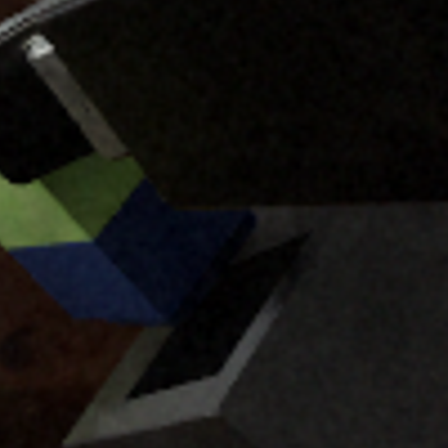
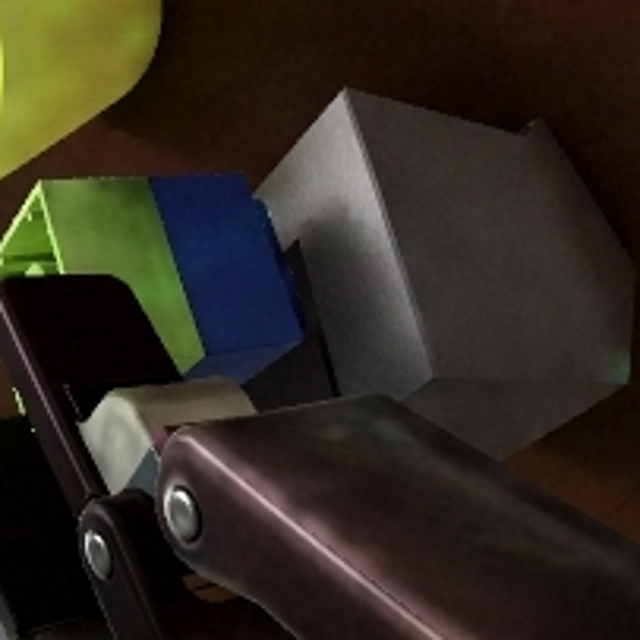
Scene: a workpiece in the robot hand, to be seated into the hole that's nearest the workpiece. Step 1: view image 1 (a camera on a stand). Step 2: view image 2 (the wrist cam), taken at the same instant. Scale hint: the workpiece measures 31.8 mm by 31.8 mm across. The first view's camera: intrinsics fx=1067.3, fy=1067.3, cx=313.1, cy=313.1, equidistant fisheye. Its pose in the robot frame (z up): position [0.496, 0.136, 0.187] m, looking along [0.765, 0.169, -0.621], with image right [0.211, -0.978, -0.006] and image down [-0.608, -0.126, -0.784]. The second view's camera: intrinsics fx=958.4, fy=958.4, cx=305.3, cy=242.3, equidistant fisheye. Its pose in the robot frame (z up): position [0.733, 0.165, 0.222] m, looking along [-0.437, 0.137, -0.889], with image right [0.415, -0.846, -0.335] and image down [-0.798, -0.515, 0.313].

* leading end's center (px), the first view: [182, 271]
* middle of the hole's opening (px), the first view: [215, 318]
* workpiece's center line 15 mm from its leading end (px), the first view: [131, 214]
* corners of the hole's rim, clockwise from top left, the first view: [212, 273], [314, 229], [218, 375], [122, 402]
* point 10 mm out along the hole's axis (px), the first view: [174, 279]
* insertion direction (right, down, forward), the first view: [0.67, 0.66, 0.34]
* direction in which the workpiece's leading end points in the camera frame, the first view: [0.55, 0.66, 0.51]
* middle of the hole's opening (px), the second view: [271, 357]
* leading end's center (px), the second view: [249, 290]
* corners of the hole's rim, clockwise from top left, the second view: [298, 236], [341, 399], [247, 471], [215, 323]
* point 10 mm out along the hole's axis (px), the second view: [225, 354]
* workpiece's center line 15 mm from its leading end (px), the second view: [179, 298]
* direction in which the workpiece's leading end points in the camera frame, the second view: [0.78, -0.07, 0.62]
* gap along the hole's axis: 7.1 mm
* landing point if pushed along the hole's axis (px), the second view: [281, 293]
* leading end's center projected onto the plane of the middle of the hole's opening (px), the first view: [209, 297]
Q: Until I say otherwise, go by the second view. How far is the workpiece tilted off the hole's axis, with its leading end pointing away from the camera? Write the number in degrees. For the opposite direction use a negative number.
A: +4
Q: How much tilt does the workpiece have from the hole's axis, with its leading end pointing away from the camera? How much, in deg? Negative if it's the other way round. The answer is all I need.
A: +4
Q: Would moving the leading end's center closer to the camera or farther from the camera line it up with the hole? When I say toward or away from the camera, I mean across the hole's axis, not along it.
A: farther
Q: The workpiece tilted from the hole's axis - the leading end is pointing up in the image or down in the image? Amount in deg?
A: 11° up
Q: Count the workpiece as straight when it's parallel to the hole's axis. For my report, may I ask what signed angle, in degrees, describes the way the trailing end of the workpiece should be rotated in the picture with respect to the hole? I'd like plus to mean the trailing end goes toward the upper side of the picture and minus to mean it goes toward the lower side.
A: +11°
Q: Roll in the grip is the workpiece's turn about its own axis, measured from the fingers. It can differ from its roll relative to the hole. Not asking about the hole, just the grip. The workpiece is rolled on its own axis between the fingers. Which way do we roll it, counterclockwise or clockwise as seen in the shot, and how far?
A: Counterclockwise, 19°
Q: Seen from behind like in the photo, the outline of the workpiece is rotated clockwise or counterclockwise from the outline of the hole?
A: clockwise
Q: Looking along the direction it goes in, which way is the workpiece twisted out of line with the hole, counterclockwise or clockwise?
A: It's twisted 5° clockwise out of line.
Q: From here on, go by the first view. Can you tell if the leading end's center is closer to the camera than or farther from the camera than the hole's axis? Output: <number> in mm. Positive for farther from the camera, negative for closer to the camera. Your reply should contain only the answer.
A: +12.1
